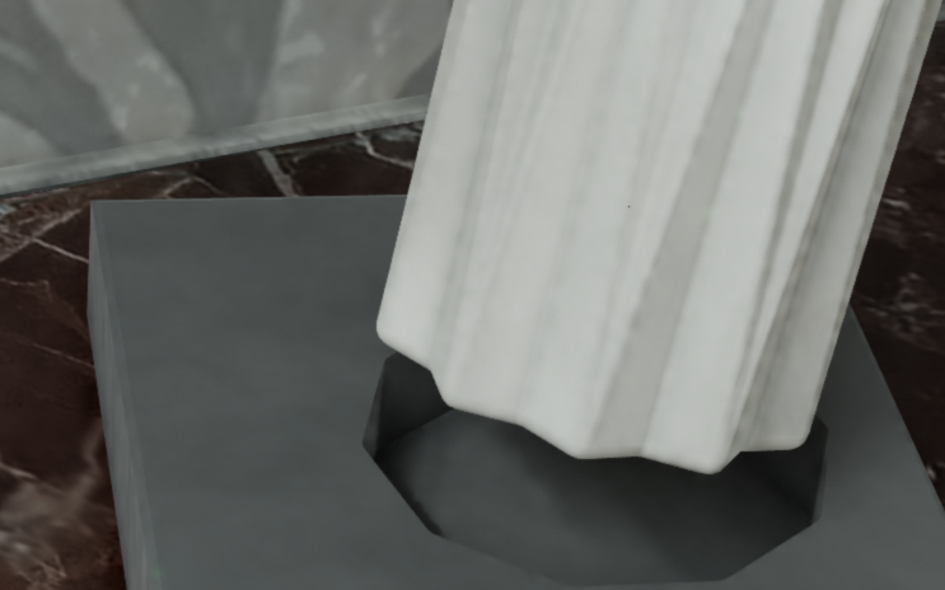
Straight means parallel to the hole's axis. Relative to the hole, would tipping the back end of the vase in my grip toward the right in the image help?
No
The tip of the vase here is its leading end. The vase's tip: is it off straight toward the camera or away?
Toward, by 12.1°.
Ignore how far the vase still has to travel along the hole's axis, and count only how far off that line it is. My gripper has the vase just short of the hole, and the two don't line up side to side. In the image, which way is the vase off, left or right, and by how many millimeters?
Left, 3 mm
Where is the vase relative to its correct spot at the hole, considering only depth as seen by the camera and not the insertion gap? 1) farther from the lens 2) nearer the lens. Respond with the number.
2
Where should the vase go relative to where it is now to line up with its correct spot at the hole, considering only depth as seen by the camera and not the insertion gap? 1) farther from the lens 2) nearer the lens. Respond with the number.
1
